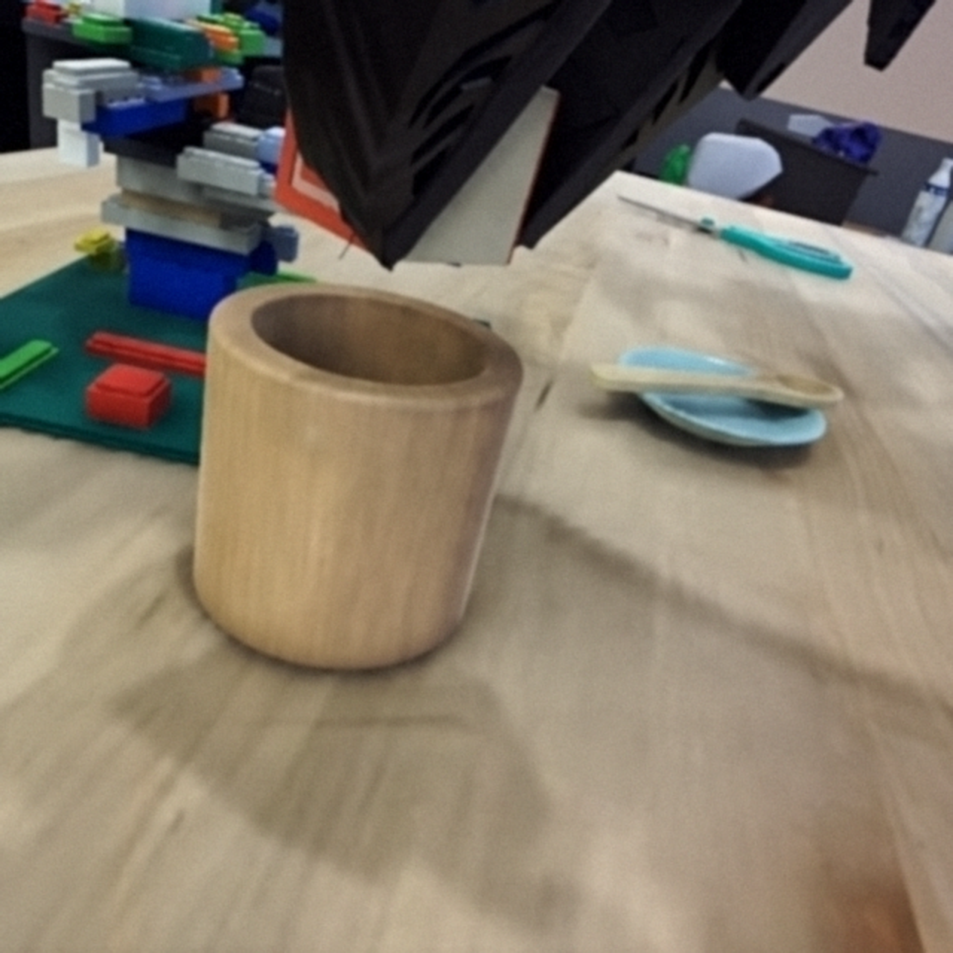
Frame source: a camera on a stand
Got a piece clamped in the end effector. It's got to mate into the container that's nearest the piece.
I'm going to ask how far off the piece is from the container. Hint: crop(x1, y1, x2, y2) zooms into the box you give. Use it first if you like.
crop(50, 20, 530, 500)
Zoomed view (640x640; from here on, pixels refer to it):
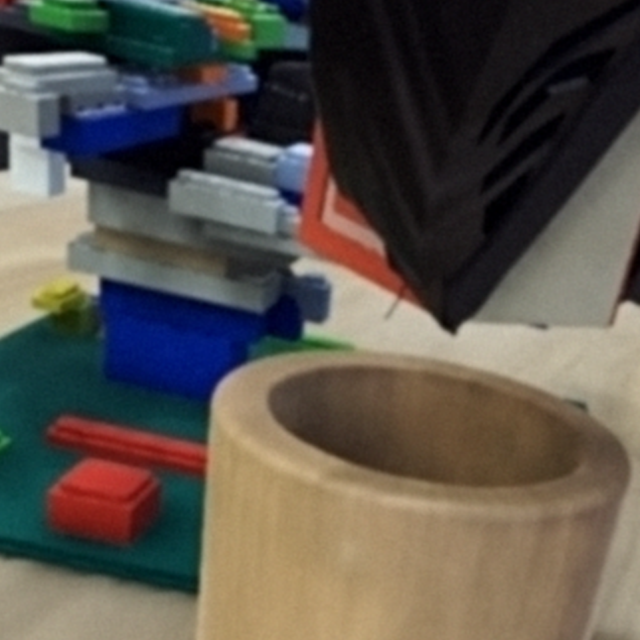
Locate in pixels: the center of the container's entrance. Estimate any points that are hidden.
[430, 418]
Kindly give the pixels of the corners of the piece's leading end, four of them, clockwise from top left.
[295, 241], [468, 258], [612, 329], [444, 323]
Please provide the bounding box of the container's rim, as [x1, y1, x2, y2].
[267, 362, 585, 485]
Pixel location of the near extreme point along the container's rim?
[420, 479]
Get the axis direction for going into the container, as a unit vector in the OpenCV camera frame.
[-0.21, 0.86, 0.47]
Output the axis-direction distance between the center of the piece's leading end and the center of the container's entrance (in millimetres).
19.6 mm
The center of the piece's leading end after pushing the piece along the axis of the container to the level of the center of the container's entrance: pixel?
[435, 428]
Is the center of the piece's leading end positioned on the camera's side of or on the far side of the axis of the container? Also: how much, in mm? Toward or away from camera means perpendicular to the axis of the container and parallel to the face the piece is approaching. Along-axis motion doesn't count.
Camera's side, 3.8 mm
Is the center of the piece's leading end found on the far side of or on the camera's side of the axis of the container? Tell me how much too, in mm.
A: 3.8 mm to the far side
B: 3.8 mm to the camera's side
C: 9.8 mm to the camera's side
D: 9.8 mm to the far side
B
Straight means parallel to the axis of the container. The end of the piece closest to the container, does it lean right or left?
It leans left.
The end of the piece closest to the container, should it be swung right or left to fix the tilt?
It should be swung right.
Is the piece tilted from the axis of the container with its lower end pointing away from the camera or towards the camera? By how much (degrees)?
Towards, 2°
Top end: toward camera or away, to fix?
toward
